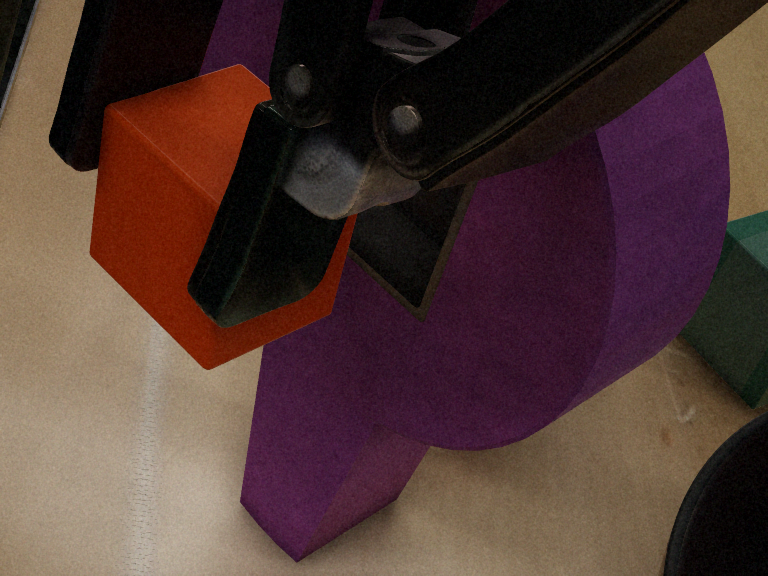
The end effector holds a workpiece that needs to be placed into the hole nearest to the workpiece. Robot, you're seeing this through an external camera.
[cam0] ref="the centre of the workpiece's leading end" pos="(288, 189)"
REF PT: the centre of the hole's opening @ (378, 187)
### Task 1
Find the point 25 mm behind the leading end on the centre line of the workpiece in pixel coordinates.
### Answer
(168, 236)
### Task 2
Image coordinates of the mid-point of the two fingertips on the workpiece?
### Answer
(183, 227)
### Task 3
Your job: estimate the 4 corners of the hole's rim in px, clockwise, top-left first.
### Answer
(336, 61), (469, 173), (418, 310), (298, 200)
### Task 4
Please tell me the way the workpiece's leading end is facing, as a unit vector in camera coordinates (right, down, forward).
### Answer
[0.71, -0.34, 0.62]
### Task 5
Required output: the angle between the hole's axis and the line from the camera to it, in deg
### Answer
50 degrees
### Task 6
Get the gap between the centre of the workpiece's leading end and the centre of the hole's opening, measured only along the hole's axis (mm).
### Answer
25.3 mm
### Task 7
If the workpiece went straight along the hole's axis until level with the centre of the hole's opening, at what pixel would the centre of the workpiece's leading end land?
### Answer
(393, 145)
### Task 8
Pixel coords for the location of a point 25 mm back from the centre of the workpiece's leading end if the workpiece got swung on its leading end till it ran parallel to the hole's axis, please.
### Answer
(170, 237)
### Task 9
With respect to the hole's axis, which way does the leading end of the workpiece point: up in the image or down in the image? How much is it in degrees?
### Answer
down, 1 degree
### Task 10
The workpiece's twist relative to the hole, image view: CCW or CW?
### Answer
CCW
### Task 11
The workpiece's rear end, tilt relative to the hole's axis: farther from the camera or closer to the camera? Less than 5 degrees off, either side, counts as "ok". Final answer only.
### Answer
ok
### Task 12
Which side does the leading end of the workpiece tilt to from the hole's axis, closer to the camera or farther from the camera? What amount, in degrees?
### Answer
closer, 1 degree
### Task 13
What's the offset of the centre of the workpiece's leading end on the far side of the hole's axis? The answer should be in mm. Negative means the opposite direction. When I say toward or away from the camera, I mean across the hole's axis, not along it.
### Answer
-8.3
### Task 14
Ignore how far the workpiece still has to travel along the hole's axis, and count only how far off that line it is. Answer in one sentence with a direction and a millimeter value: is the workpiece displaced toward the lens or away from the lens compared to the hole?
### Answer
It is displaced 8.3 mm toward the lens.
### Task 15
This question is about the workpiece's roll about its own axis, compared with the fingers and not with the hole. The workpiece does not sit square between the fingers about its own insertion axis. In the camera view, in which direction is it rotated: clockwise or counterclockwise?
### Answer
Counterclockwise
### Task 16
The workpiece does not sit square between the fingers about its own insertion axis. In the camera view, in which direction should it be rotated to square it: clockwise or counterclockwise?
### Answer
Clockwise
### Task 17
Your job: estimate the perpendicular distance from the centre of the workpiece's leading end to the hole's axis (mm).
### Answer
10.2 mm
